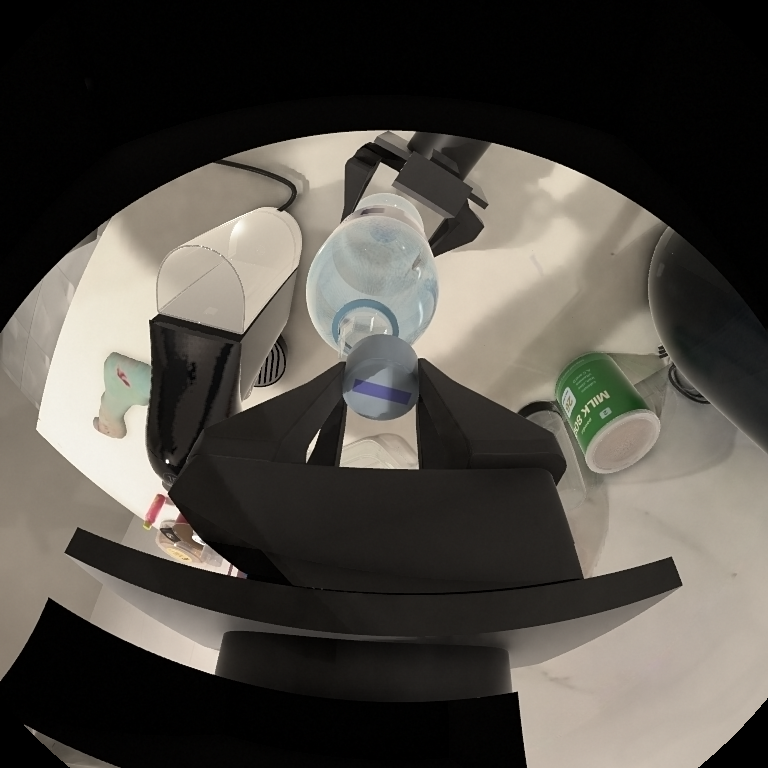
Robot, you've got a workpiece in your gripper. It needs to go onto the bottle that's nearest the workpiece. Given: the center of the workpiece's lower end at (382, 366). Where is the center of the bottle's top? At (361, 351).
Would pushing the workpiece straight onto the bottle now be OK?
Not yet. Move the workpiece 9.4 mm to the left and 5.1 mm further from the camera. Then slide it straight on.

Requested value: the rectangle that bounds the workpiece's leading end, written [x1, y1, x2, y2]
[346, 334, 418, 395]

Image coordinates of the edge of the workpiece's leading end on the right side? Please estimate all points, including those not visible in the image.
(418, 371)

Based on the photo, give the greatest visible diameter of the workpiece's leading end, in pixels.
72 px

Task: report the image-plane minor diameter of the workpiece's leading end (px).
61 px

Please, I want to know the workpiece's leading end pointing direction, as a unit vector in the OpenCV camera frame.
[0.04, -0.58, 0.81]

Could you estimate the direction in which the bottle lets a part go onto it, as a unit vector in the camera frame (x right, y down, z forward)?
[0.04, -0.60, 0.80]

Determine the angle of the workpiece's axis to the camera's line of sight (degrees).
33°

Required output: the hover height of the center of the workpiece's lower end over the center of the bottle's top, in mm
17.1 mm

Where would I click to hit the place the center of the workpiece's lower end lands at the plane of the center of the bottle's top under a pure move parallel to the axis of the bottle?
(384, 344)
